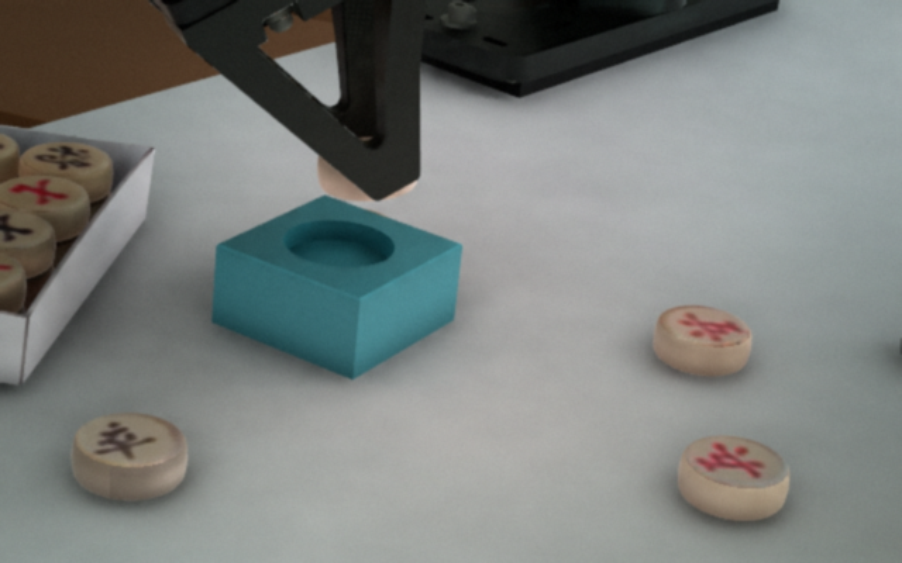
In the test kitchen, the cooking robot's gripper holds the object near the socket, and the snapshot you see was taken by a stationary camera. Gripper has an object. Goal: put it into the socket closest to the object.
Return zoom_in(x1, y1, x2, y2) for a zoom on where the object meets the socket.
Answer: zoom_in(240, 50, 510, 320)
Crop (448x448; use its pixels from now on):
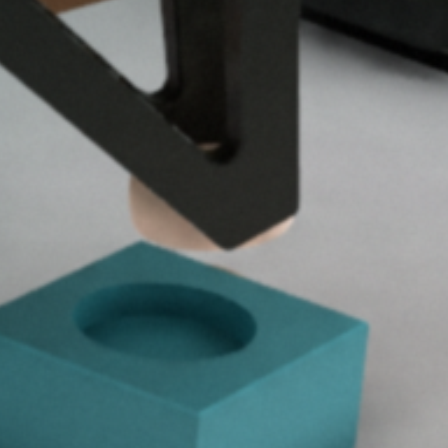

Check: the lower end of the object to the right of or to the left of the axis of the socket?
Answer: right

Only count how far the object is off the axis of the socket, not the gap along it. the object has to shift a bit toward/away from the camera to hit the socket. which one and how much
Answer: toward, 1.9 mm

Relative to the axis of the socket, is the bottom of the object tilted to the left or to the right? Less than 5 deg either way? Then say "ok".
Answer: right

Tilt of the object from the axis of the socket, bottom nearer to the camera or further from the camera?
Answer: nearer

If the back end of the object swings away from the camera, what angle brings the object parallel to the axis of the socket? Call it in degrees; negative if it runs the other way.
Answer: -2

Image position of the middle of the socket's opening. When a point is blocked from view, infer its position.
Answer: (164, 320)

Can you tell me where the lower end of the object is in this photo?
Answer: (212, 226)

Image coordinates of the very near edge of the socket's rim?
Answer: (161, 359)

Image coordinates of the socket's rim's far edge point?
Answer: (168, 283)

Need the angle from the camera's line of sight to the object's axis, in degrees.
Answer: 70 deg

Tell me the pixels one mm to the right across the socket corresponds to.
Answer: 6.2

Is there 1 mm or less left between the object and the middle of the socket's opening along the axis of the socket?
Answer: no

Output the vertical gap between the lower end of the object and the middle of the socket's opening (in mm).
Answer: 16.5 mm

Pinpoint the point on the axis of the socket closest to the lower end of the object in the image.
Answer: (173, 227)

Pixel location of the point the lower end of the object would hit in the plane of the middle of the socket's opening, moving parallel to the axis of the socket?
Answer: (204, 319)
